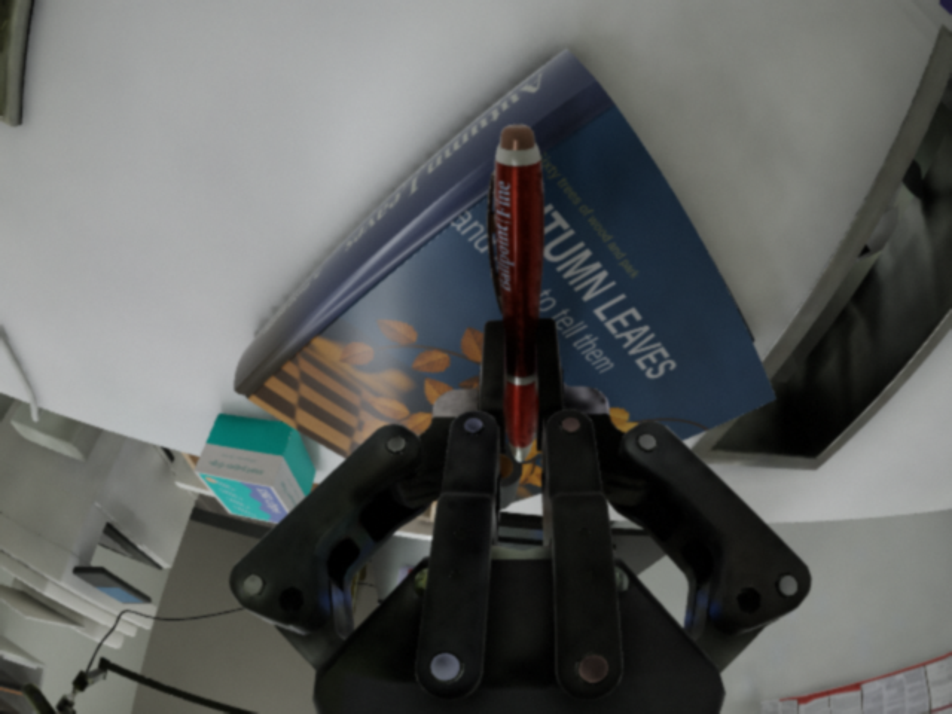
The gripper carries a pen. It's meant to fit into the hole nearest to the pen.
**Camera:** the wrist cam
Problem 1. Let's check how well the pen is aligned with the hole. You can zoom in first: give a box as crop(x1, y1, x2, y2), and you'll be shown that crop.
crop(480, 370, 630, 520)
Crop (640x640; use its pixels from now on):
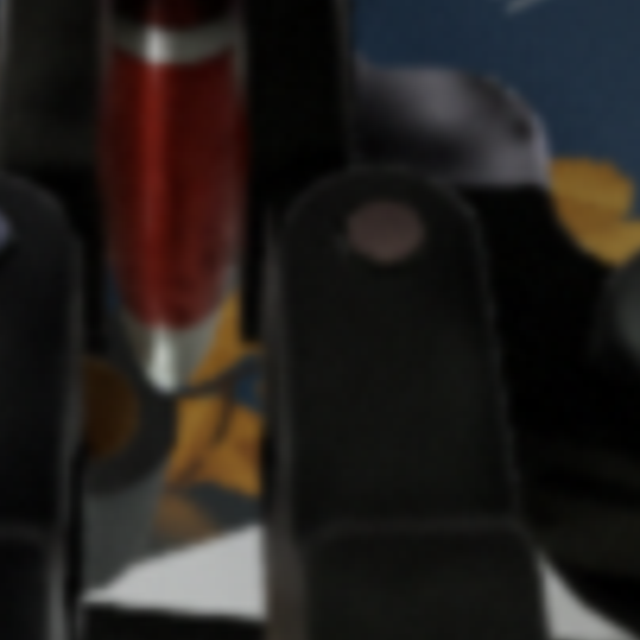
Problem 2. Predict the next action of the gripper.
Tilt the pen's back end 8.0° right, pivoting on its leading end. Shift the pen 8 mm left and 1 mm away from the camera. Then guide it straight in.
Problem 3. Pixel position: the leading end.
[170, 375]
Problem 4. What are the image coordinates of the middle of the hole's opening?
[78, 407]
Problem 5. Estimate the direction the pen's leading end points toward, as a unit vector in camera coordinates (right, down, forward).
[0.07, 0.71, 0.70]
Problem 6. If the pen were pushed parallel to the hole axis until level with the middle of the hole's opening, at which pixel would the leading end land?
[155, 430]
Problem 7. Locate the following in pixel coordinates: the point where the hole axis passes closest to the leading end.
[89, 352]
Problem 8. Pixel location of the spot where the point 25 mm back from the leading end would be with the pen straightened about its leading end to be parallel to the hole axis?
[208, 231]
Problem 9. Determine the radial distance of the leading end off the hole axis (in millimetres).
8
